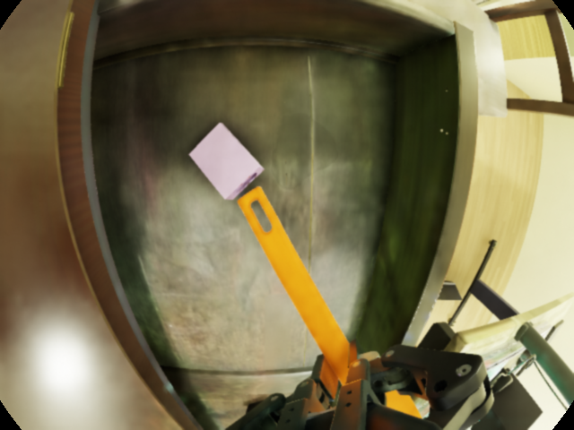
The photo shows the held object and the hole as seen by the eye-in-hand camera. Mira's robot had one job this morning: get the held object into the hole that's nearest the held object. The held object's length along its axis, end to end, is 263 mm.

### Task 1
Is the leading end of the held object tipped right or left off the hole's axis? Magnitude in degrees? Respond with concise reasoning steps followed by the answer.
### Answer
Leading end at [248, 193]
50 mm back along its center line: [280, 252]
If it were straight, that would be at [292, 244]
The difference has a component of 14.2 px left
At about 1.41 px/mm, that's 14.2 / 1.41 = 10.1 mm
Its back end leans asin(10.1 / 50) = 12° that way, so its leading end points right
Final answer: right, 12 deg
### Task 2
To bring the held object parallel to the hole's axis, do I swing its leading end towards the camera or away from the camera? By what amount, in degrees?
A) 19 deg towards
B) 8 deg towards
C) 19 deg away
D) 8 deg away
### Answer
B
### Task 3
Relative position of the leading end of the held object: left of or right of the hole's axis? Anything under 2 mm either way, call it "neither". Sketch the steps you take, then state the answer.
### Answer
Leading end at [248, 193], hole at [246, 182]
Gap along the axis ≈ 7.2 mm
Pushed straight in, it lands at [242, 186]
Its miss has a component of 5.2 px left
Scale that way ≈ 1.33 px/mm
Offset = 5.2 / 1.33 = 3.9 mm
Final answer: left
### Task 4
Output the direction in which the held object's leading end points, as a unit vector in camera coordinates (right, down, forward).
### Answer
[-0.49, -0.84, 0.22]
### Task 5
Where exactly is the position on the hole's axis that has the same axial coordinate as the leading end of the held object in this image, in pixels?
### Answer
[252, 189]
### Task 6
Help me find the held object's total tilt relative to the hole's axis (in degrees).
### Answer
14 deg
